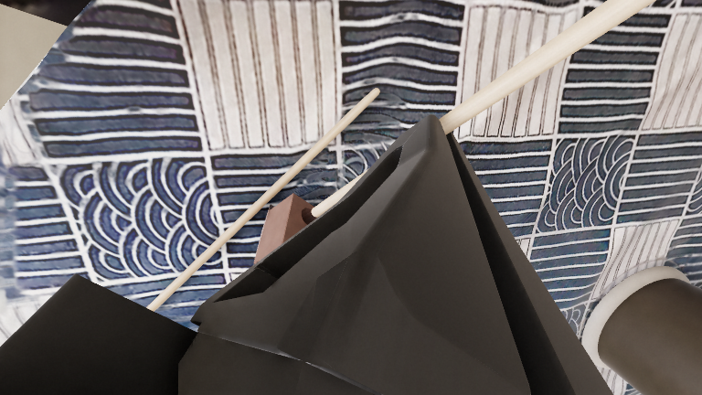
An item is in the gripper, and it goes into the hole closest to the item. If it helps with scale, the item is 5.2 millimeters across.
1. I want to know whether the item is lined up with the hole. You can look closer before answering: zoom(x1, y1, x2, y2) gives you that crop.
zoom(270, 170, 370, 270)
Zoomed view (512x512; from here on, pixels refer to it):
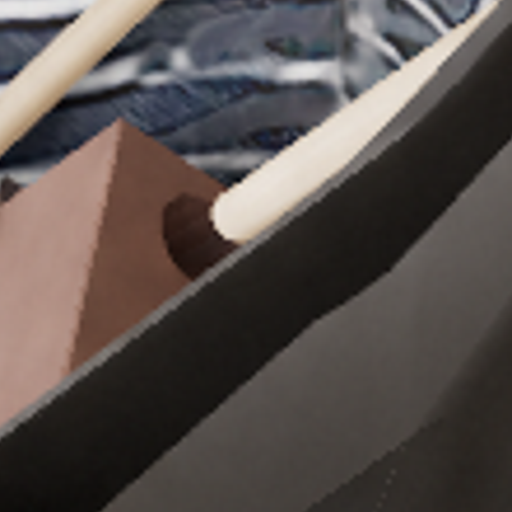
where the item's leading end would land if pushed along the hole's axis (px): (179, 253)
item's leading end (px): (233, 219)
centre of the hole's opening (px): (201, 241)

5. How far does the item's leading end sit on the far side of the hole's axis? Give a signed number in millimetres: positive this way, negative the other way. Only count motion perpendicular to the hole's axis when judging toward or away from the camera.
-4

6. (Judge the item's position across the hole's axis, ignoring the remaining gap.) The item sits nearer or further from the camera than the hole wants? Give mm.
Nearer, 4 mm.
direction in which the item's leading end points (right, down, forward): [-0.57, 0.36, 0.74]
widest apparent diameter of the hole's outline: 102 px
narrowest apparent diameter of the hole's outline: 67 px

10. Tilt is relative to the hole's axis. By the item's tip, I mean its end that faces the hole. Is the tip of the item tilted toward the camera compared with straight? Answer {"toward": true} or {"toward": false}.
{"toward": false}

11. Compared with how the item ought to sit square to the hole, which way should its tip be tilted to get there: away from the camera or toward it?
Toward it
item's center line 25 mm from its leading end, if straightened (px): (415, 103)
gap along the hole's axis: 8 mm
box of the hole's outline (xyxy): [161, 194, 239, 288]
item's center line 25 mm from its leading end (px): (370, 126)
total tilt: 16 deg
